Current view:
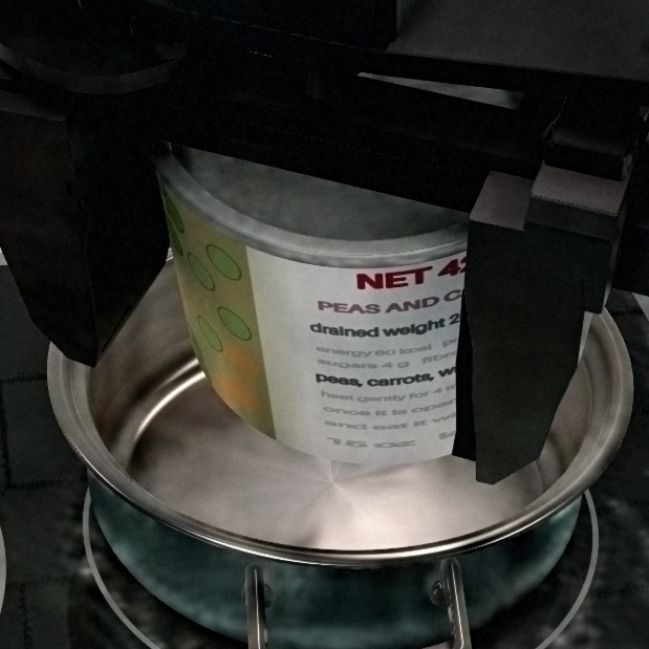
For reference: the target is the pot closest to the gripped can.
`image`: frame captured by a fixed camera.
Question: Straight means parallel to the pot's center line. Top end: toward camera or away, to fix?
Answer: away
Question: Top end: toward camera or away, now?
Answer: toward
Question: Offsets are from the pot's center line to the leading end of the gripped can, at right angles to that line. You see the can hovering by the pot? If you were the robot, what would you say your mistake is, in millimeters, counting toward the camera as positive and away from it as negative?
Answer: +1.5 mm
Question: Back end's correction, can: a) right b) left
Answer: a
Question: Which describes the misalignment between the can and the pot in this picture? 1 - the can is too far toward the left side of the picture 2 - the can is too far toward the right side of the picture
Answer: 2
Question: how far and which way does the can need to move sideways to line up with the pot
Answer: 6.6 mm left
